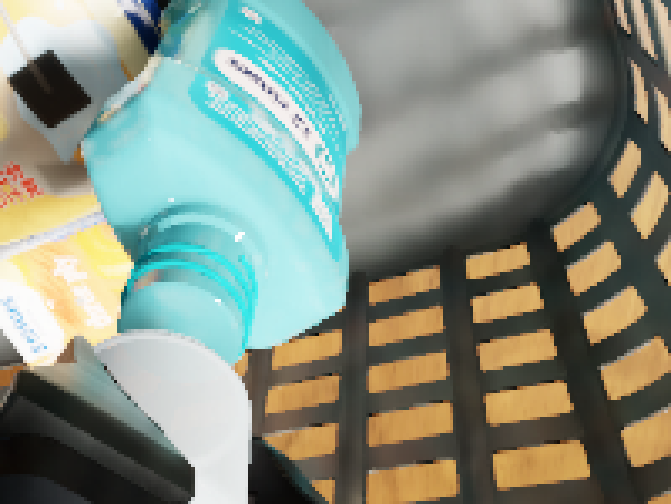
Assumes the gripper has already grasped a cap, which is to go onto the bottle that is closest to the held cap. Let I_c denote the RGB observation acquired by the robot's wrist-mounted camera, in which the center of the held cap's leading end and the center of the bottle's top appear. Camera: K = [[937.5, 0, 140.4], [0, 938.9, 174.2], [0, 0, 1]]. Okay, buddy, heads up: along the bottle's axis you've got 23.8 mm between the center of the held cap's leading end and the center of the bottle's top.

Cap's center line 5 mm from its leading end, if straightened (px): (148, 413)
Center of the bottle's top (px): (177, 337)
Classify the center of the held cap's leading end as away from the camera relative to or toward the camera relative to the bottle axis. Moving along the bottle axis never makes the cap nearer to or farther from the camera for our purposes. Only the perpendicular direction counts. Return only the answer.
Toward
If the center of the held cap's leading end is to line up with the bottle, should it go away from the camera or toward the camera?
Away
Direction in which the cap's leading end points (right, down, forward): [0.10, -0.49, 0.86]
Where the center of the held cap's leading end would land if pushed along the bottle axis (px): (180, 315)
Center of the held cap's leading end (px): (155, 394)
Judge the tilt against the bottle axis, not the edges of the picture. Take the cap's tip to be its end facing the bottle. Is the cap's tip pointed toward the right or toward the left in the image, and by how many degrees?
Toward the left, 8°
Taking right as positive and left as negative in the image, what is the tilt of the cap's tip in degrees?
-8°
